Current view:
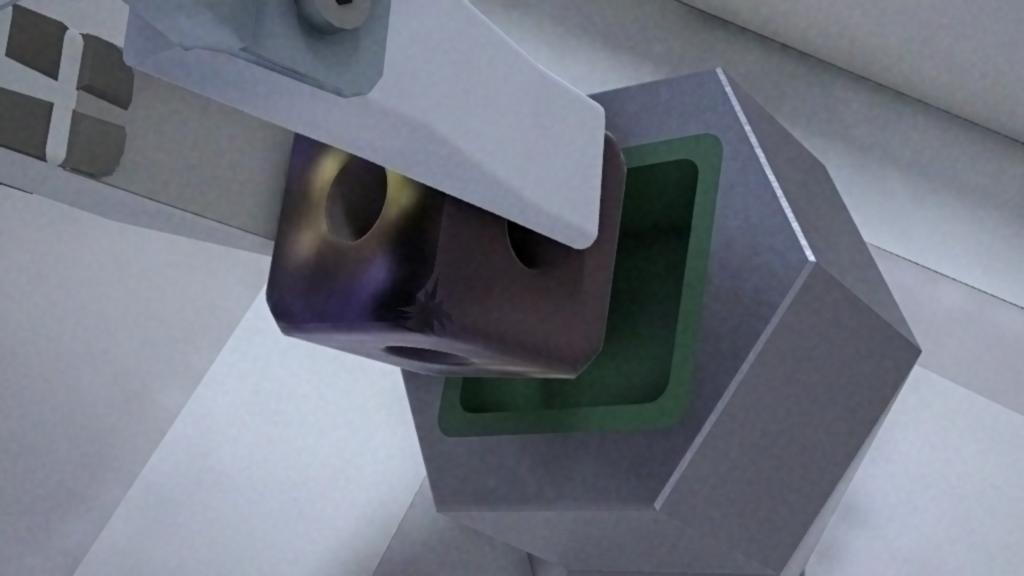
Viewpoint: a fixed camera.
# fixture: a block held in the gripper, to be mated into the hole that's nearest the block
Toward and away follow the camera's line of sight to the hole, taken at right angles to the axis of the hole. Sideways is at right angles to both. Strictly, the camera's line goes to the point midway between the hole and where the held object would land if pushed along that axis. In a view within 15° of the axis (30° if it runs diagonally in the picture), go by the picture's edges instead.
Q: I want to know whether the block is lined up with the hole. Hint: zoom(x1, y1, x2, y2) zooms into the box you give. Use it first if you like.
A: zoom(320, 0, 810, 490)
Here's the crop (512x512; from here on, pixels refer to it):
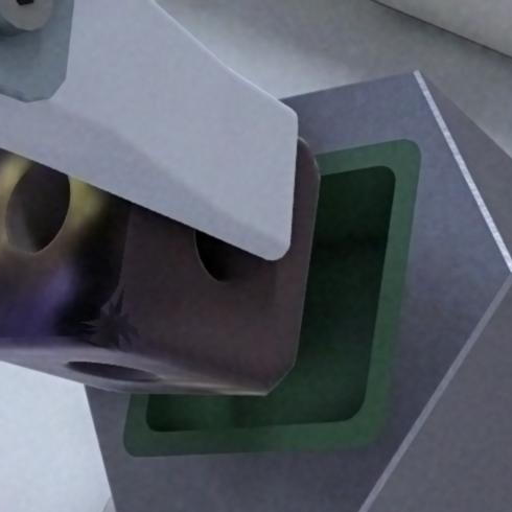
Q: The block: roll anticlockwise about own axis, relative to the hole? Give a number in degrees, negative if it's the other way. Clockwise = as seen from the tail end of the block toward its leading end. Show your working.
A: Across its leading end, its midline runs from (204, 395) to (238, 160)
Matched to the hole, that would run from (212, 394) to (230, 161)
So it's rolled about 5° clockwise
So: -5
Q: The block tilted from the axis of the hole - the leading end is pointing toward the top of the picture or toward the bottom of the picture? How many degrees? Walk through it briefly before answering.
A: Leading end at (221, 275)
30 mm back along its center line: (61, 216)
If it were straight, that would be at (79, 181)
The difference has a component of 38.5 px toward the bottom of the picture
At about 8.0 px/mm, that's 38.5 / 8.0 = 4.8 mm
Its tail end leans asin(4.8 / 30) = 9° that way, so its leading end points toward the top of the picture
So: 9 degrees up
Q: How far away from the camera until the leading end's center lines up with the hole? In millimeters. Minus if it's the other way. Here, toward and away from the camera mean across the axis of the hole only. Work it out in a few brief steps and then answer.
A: Leading end at (221, 275), hole at (267, 300)
Gap along the axis ≈ 10.0 mm
Pushed straight in, it lands at (263, 303)
Its miss has a component of 1.5 px further from the camera
Scale that way ≈ 5.09 px/mm
Offset = 1.5 / 5.09 = 0.3 mm
So: -0.3
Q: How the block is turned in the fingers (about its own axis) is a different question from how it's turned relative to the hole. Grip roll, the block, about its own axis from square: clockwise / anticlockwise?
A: Clockwise
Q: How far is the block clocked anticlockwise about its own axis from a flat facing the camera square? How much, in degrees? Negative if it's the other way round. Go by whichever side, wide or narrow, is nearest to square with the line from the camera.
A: 17
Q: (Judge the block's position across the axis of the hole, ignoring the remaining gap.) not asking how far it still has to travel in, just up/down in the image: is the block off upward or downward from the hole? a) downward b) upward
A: a
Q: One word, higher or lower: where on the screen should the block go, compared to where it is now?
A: higher
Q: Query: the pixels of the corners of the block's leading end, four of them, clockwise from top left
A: (154, 170), (331, 148), (298, 396), (119, 393)
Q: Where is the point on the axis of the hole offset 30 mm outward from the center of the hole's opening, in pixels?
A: (134, 212)
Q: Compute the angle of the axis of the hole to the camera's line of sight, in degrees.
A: 44
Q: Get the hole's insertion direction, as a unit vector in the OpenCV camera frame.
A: [0.60, 0.38, 0.70]
